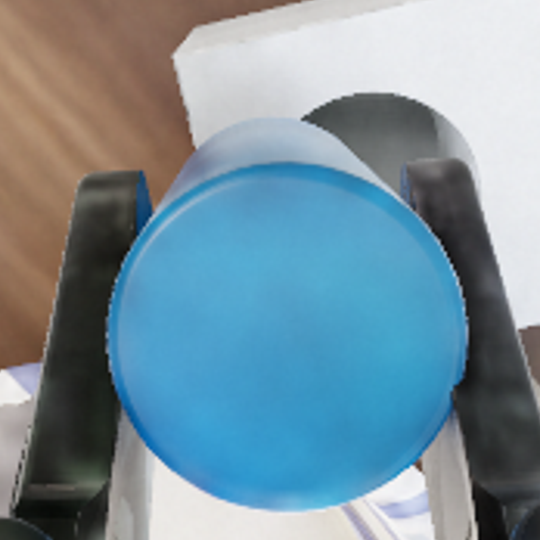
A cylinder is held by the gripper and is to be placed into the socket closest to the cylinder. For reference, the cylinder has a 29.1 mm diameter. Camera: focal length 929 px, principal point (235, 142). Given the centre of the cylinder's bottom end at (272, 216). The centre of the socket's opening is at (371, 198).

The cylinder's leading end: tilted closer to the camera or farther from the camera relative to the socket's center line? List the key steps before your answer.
If it were straight, the cylinder would be seen about 16° from end-on
It's seen about 10° from end-on
Its back end leans 16 - 10 = 6° closer to the camera, so its leading end points farther from the camera
So: Farther
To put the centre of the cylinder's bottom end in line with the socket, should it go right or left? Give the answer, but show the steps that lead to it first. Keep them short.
Leading end at (272, 216), socket at (371, 198)
Gap along the axis ≈ 5.0 mm
Pushed straight in, it lands at (271, 206)
Its miss has a component of 99.2 px left
Scale that way ≈ 6.73 px/mm
Offset = 99.2 / 6.73 = 14.7 mm
So: Right
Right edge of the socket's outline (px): (479, 172)
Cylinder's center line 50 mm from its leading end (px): (283, 309)
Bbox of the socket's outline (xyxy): [263, 92, 480, 301]
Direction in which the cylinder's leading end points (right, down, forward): [0.02, -0.09, 1.00]
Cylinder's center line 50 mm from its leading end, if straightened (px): (279, 369)
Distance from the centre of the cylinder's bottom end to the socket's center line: 14.9 mm
